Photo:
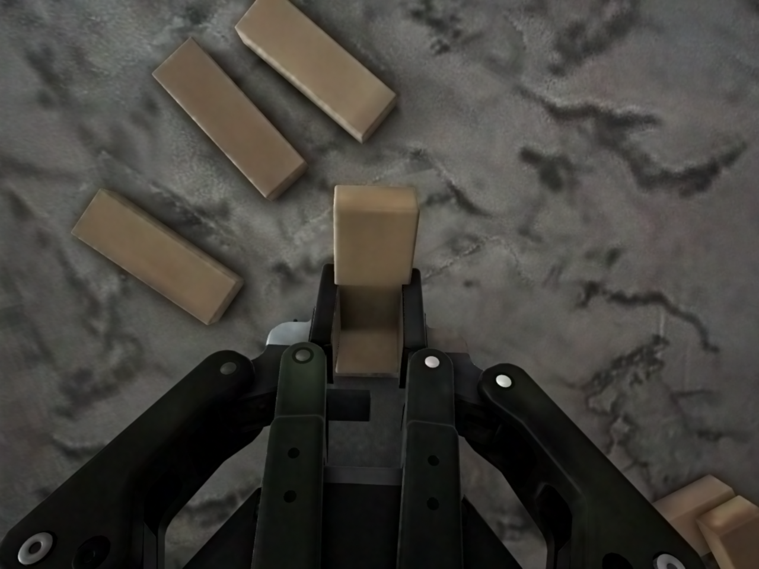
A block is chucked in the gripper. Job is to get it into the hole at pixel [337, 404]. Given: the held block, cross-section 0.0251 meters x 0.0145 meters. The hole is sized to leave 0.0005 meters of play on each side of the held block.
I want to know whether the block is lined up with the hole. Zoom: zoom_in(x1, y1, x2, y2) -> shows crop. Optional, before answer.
zoom_in(130, 30, 560, 460)
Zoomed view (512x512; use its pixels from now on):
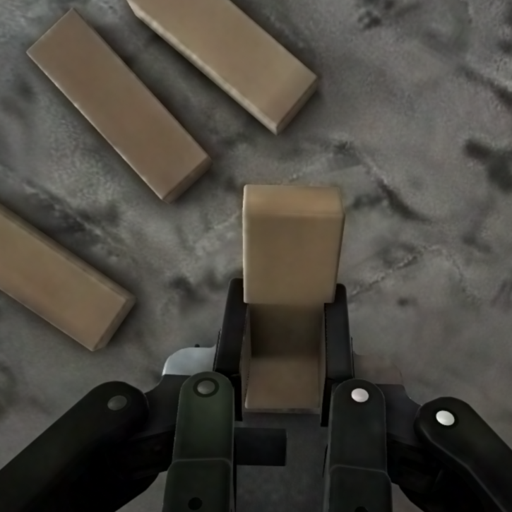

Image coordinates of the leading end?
(282, 392)

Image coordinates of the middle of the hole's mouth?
(246, 445)

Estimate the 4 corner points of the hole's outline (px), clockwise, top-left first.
(209, 426), (287, 428), (286, 466), (203, 464)

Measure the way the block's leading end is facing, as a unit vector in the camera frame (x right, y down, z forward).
[-0.06, 0.76, 0.65]

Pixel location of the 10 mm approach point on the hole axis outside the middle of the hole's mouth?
(246, 424)

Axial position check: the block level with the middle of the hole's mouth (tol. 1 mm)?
No

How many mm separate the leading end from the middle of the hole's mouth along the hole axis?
8 mm

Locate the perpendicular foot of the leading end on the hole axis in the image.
(246, 429)

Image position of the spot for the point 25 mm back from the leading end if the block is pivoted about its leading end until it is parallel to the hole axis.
(285, 335)

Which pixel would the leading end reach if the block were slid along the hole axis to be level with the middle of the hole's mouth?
(281, 408)

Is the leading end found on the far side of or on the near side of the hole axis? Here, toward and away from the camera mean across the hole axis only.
Far side

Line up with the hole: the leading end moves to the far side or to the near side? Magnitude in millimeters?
17 mm to the near side

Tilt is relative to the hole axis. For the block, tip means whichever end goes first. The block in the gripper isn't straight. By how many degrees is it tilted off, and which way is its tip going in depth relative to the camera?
6°, tip away from the camera

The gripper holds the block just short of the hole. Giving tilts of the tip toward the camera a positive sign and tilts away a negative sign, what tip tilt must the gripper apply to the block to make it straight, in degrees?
+6°

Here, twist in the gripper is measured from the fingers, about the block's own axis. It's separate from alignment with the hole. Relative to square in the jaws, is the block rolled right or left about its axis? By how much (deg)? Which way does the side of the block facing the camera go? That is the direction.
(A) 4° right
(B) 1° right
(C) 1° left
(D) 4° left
A

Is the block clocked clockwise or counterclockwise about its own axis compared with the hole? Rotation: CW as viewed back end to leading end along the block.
Counterclockwise

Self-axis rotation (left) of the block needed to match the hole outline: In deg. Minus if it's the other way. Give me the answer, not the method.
3

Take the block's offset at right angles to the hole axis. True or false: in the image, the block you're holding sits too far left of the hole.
False

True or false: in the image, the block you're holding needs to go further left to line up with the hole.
True

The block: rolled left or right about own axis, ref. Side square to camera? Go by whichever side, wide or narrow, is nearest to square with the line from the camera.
Right
